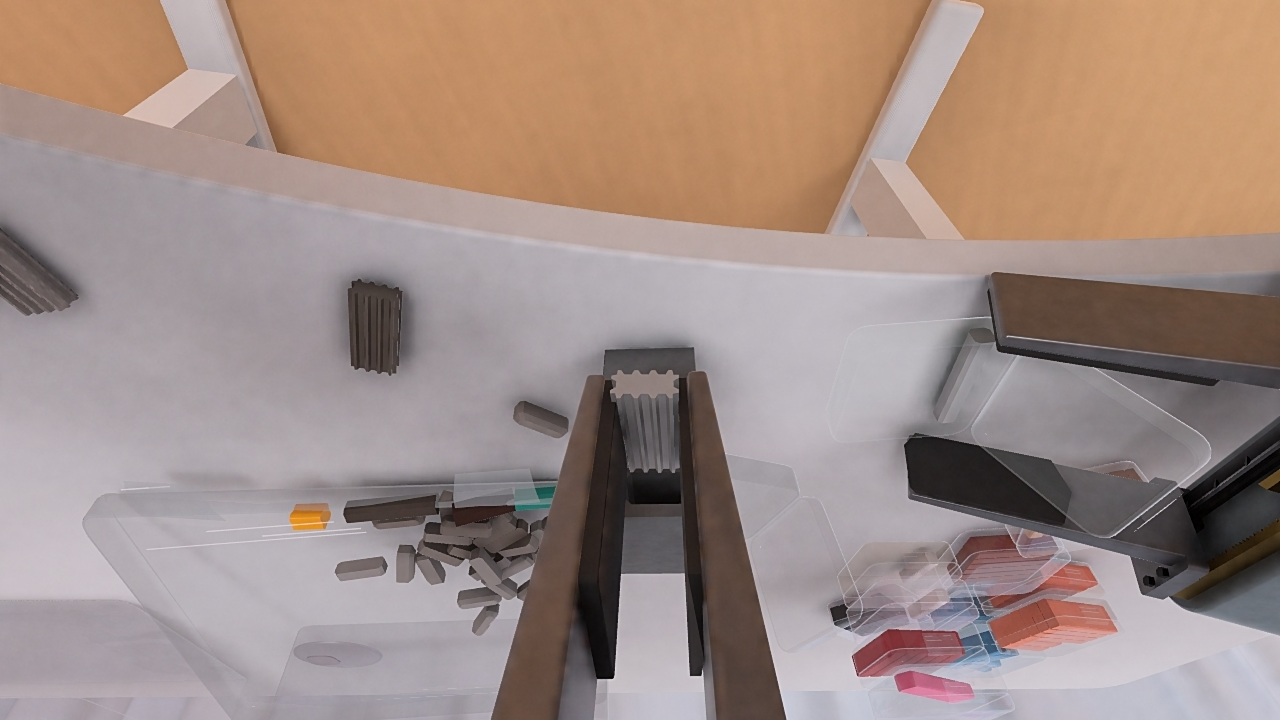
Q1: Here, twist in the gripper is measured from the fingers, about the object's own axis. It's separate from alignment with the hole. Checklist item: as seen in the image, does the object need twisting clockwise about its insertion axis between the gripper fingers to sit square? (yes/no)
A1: No
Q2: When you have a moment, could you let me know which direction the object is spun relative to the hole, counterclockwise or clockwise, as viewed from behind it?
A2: Clockwise
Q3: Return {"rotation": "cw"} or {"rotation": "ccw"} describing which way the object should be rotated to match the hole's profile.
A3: {"rotation": "ccw"}
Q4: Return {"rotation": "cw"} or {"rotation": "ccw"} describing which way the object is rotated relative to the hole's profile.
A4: {"rotation": "cw"}
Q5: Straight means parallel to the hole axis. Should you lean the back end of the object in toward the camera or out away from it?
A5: away
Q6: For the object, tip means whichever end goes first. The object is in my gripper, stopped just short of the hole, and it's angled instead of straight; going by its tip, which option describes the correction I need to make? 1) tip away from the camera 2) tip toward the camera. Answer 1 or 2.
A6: 2
